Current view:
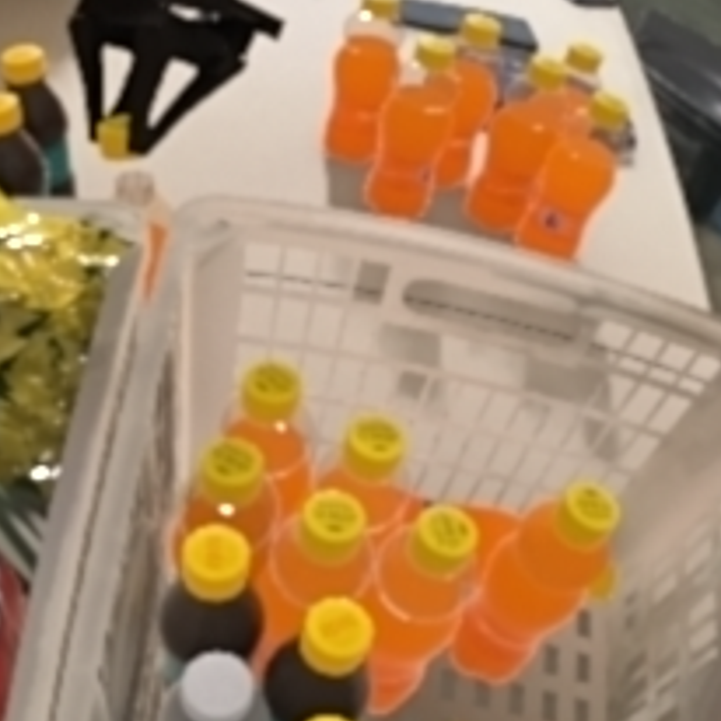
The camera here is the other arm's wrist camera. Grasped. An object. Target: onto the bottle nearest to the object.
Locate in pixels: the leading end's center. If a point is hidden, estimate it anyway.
(126, 152)
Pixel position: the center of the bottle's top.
(134, 180)
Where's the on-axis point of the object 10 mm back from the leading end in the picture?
(125, 137)
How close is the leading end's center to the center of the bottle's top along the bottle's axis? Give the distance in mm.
Can't tell exactly at this size: roughly 14 to 75 mm. A closer look would settle it.
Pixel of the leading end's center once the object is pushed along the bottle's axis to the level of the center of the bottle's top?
(128, 184)
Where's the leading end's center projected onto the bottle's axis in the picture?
(132, 148)
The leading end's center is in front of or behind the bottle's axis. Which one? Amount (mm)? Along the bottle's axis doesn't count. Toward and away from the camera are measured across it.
Hard to tell from this view: somewhere between 10.0 mm in front and 5.0 mm behind. I'd look again from closer, or from another side.
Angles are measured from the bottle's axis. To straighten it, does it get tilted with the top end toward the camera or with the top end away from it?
Top toward
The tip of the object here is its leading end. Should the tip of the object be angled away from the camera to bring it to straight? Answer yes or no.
yes
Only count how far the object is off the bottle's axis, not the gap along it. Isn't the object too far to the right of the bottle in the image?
No
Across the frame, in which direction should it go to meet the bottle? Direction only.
right
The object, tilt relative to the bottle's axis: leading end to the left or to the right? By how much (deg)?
2° right
